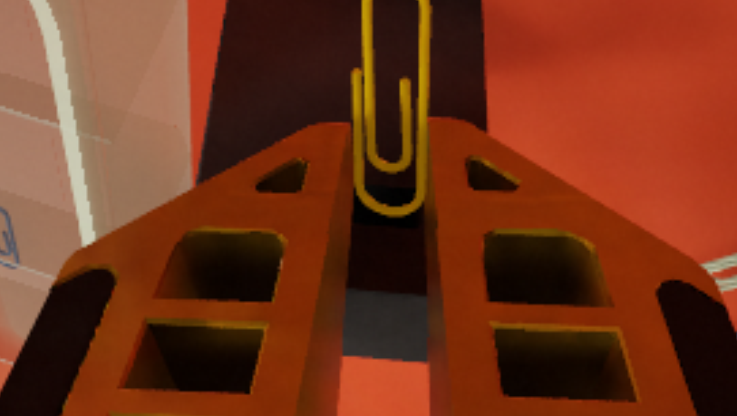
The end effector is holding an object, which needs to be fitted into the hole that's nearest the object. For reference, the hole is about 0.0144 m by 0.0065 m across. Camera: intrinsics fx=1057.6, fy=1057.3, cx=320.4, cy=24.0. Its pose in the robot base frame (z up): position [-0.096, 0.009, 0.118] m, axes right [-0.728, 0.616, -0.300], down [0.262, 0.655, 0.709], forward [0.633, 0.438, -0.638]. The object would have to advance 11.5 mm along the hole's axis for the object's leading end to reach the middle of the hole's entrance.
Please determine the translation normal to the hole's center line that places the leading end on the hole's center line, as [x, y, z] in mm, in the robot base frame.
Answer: [2.4, -2.3, -7.7]
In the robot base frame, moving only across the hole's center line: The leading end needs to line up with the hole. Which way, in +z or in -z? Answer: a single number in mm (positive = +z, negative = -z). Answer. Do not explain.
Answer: -7.7
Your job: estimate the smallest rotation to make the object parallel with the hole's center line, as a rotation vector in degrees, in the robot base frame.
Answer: [-10, 10, -11]
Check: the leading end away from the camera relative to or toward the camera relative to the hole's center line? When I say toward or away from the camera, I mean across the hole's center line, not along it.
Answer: Toward
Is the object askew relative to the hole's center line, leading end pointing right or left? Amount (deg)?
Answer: Right, 9 degrees
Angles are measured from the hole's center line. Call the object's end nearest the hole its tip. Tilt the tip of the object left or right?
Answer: Left
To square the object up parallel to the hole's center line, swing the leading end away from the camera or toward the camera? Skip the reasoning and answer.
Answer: Away
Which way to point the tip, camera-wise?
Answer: Away from the camera.
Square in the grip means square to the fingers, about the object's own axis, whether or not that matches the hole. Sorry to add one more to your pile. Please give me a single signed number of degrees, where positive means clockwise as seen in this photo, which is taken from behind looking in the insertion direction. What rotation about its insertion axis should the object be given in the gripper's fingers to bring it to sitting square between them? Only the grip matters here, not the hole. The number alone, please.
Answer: -10
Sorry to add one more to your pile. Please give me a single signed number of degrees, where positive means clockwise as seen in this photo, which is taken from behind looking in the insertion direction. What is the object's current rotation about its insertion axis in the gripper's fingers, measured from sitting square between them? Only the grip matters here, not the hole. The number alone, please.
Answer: 10
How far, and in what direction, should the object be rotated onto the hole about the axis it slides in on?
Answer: 11 degrees counterclockwise
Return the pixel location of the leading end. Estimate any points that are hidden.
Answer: [389, 214]
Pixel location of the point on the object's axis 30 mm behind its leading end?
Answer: [387, 12]
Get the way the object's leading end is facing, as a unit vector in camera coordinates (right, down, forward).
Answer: [0.04, 0.84, 0.54]
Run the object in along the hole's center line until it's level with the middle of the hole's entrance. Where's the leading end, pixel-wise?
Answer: [380, 259]
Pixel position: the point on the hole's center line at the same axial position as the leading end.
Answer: [381, 158]
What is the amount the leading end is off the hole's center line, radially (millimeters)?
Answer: 8.4 mm
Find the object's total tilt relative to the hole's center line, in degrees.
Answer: 18 degrees
